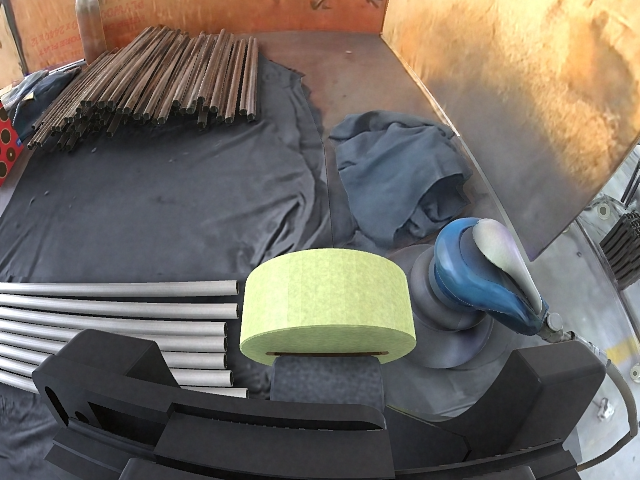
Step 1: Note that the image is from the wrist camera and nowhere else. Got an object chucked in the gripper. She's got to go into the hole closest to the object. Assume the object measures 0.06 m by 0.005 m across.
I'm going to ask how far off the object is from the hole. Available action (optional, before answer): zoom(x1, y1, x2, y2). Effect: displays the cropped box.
zoom(220, 250, 450, 480)
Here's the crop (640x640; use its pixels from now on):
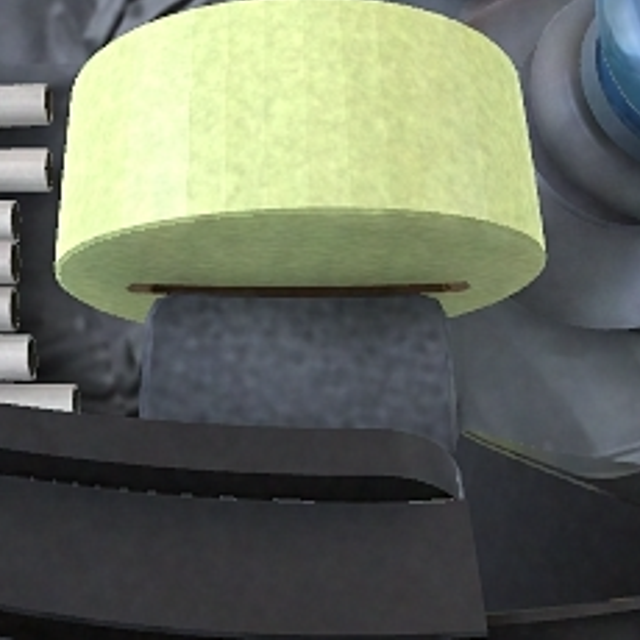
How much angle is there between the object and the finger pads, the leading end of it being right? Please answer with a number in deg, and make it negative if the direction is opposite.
-2
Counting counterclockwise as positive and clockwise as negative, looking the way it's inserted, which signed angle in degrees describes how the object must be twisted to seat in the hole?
-3°
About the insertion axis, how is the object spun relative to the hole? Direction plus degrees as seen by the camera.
CCW 3°
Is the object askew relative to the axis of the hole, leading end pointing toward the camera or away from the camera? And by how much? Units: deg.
Away, 7°
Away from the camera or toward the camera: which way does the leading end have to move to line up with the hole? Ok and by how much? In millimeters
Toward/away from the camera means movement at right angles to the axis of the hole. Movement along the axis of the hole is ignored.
Can't tell exactly from this view: probably between 5.0 mm toward and 6.0 mm away. I'd look again from closer, or from another side.
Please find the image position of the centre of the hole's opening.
(301, 291)
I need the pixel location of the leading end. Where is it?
(298, 293)
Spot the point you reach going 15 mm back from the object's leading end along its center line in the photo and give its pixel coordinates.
(298, 364)
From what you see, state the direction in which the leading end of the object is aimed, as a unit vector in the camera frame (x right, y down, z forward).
[0.00, -0.74, 0.67]
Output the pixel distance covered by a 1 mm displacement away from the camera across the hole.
1.2
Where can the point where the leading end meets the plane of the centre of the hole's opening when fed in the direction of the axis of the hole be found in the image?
(298, 291)
